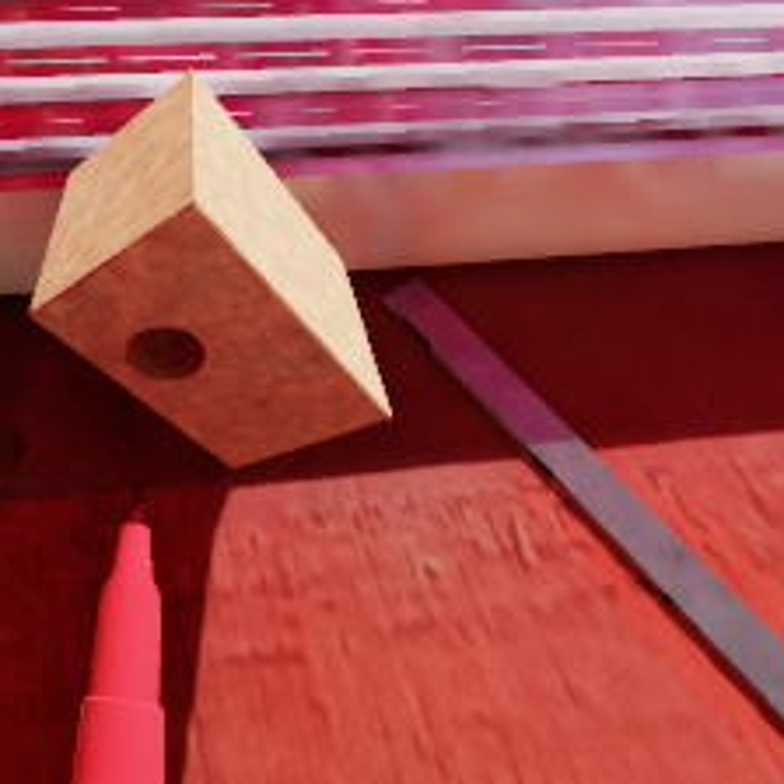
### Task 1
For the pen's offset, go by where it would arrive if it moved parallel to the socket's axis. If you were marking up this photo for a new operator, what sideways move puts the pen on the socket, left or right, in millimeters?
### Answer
Right, 3.4 mm

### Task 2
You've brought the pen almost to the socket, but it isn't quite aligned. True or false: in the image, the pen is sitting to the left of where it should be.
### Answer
True

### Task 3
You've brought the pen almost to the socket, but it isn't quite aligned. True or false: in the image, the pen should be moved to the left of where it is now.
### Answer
False

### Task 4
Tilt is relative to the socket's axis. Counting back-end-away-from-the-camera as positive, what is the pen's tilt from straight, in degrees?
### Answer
5 degrees

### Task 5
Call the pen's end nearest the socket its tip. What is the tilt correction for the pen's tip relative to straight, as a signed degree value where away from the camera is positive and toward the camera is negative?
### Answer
+5°

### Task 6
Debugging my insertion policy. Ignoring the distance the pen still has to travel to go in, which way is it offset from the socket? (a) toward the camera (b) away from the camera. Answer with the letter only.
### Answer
b
